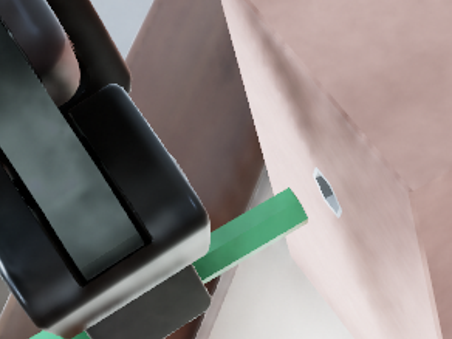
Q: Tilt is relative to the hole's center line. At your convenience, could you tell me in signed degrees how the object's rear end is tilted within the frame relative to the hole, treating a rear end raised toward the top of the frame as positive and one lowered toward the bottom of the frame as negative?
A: -2°
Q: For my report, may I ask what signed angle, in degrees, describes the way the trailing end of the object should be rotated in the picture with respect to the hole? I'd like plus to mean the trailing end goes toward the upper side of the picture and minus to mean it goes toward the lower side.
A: +2°
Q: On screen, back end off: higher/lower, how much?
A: Lower, 2°
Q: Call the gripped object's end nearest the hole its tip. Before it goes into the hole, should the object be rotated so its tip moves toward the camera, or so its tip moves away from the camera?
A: It should be rotated so its tip moves away from the camera.
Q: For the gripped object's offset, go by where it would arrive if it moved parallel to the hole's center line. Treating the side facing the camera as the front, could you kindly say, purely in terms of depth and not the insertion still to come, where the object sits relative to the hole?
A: In front of it
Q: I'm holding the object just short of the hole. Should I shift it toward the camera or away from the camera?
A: I should shift it away from the camera.
